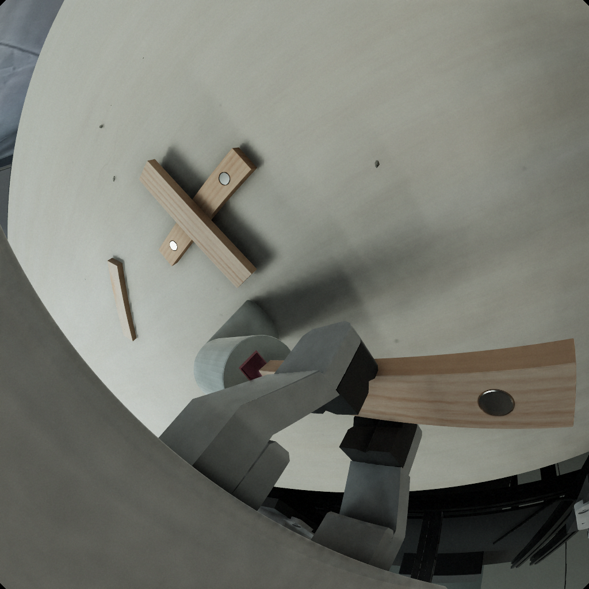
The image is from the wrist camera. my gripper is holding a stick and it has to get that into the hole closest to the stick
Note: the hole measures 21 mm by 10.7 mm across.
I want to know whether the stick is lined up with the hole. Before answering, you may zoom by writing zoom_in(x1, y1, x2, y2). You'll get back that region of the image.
zoom_in(220, 320, 330, 430)
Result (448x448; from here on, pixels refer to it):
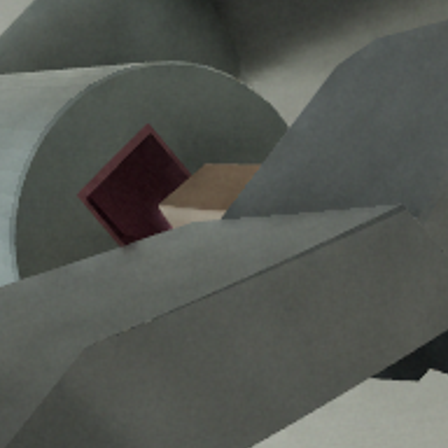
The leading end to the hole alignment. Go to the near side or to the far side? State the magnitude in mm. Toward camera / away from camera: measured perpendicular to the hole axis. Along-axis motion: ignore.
near side, 1.8 mm
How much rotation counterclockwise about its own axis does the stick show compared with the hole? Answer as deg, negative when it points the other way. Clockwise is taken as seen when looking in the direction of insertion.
-7
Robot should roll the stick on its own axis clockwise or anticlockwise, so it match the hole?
anticlockwise
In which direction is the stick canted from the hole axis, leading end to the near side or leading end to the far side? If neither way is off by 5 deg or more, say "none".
none
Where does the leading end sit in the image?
(224, 249)
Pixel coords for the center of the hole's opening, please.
(177, 234)
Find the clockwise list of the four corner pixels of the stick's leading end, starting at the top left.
(155, 205), (204, 163), (289, 289), (244, 332)
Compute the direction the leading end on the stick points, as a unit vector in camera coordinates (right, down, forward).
[-0.58, 0.19, 0.79]
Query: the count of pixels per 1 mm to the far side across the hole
8.0
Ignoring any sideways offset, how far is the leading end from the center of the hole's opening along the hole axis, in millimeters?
7.8 mm
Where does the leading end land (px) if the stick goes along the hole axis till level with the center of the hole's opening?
(190, 242)
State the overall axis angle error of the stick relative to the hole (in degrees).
2 deg
